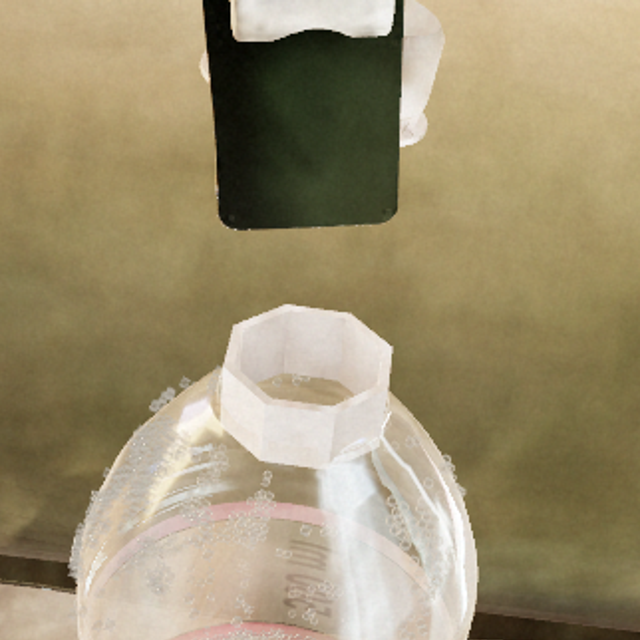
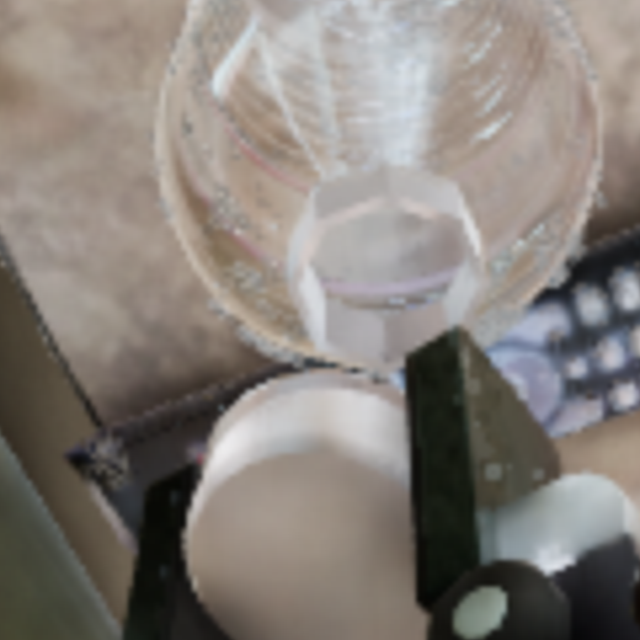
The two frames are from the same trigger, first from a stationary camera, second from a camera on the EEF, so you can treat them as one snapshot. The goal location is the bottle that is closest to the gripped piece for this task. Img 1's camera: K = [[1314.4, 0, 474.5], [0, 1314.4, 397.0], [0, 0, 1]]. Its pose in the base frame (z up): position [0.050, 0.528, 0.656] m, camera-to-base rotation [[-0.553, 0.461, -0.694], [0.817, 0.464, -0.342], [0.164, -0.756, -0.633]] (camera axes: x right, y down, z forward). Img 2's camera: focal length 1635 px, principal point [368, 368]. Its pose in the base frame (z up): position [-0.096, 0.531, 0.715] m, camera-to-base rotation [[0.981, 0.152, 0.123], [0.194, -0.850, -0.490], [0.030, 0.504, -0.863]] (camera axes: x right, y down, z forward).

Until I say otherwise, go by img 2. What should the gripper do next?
Swing the gripped piece's back end 12° right and 5° to the far side, pivoting on its leading end. Shift the gripped piece 6.8 mm right and 6.0 mm to the near side. Then guide it straight on.
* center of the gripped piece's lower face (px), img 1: [314, 98]
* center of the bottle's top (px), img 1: [310, 356]
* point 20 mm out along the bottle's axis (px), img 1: [322, 240]
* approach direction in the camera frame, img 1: [-0.16, 0.76, 0.63]
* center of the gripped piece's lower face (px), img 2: [340, 497]
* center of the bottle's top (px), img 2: [388, 285]
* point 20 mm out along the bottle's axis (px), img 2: [396, 368]
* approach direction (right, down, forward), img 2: [-0.03, -0.50, 0.86]
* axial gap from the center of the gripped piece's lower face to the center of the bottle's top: 36.0 mm
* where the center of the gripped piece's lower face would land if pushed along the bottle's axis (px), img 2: [336, 332]
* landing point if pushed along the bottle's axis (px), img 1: [292, 318]
